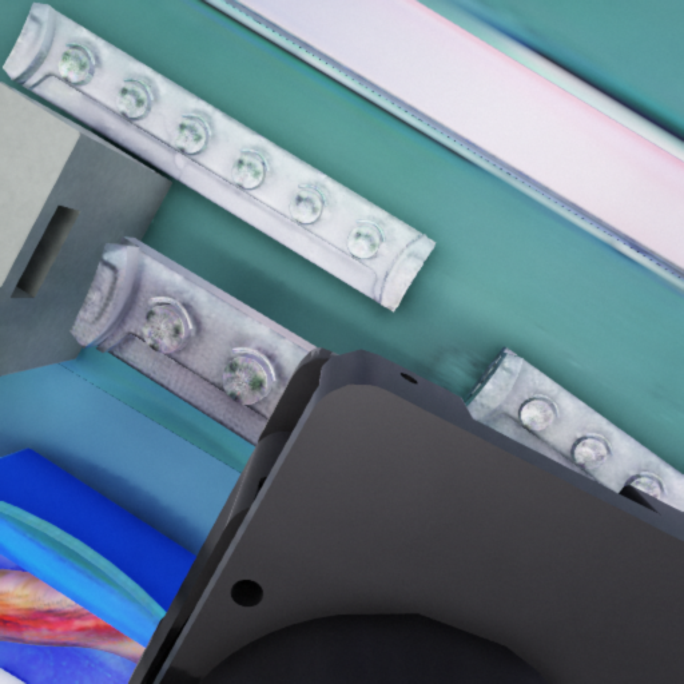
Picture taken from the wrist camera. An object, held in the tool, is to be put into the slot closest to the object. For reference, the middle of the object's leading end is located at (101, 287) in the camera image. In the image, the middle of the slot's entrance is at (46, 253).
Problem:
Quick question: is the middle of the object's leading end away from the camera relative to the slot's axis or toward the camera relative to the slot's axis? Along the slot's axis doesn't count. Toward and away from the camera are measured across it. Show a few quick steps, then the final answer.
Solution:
Leading end at (101, 287), slot at (46, 253)
Gap along the axis ≈ 33.3 mm
Pushed straight in, it lands at (19, 236)
Its miss has a component of 31.8 px toward the camera
Scale that way ≈ 1.64 px/mm
Offset = 31.8 / 1.64 = 19.4 mm
Answer: toward

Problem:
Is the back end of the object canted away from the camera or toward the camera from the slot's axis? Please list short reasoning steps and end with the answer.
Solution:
If it were straight, the object would be seen about 66° from end-on
It's seen about 59° from end-on
Its back end leans 66 - 59 = 7° toward the camera, so its leading end points away from the camera
Answer: toward

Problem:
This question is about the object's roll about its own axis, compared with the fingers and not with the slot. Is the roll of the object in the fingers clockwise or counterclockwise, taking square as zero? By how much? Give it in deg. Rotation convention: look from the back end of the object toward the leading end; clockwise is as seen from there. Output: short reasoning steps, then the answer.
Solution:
Across its leading end, its midline runs from (80, 335) to (122, 236)
Square in the fingers, that would run from (81, 335) to (121, 236)
So it's rolled about 1° clockwise
Answer: 1° clockwise

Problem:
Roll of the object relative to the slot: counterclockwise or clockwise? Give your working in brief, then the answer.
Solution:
Across its leading end, its midline runs from (80, 335) to (122, 236)
Matched to the slot, that would run from (76, 335) to (126, 237)
So it's rolled about 7° counterclockwise
Answer: counterclockwise

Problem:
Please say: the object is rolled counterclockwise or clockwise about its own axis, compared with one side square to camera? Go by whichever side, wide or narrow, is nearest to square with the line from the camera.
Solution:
counterclockwise
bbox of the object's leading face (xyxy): [71, 237, 133, 334]
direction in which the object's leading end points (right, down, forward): [-0.85, -0.51, 0.13]
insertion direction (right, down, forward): [-0.85, -0.53, 0.00]
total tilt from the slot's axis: 7°
